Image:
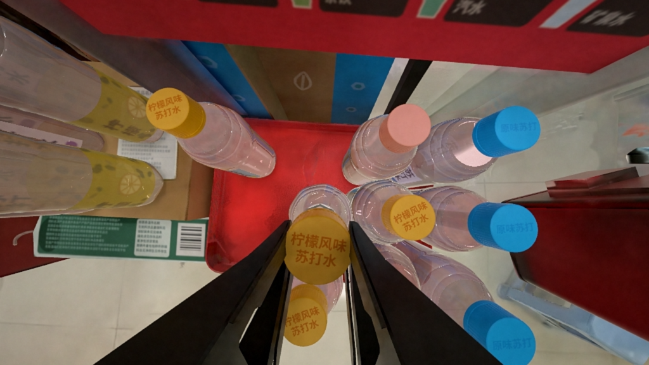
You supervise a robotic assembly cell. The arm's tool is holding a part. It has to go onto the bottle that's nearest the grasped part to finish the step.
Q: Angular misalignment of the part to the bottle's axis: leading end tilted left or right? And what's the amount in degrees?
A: 0.0°
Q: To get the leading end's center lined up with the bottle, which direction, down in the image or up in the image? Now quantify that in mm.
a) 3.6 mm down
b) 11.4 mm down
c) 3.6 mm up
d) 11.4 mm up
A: c
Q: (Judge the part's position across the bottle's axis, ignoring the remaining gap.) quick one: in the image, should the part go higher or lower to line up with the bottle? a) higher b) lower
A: a
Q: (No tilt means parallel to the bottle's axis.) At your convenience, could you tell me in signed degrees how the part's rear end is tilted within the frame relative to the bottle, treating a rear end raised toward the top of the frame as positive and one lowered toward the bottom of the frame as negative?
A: -5.2°
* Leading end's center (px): (318, 237)
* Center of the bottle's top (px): (319, 223)
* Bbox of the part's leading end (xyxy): [288, 207, 349, 268]
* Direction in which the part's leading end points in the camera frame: [0.00, -0.01, 1.00]
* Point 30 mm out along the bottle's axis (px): (317, 231)
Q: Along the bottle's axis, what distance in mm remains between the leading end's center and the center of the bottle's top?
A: Hard to tell when looking along the axis: probably 19 to 34 mm. A look from the side would settle it.
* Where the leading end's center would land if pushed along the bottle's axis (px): (320, 229)
